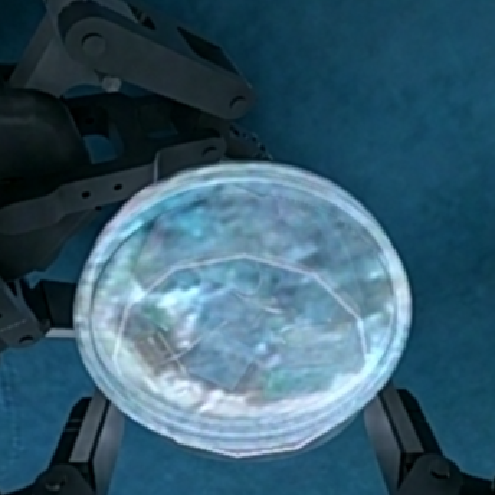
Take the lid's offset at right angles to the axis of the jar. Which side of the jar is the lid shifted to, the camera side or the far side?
The camera side, 32.1 mm.

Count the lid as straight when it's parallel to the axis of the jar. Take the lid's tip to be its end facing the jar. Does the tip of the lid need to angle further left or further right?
Further right

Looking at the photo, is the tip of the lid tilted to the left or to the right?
To the left.

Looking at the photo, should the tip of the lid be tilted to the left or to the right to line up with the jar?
To the right.
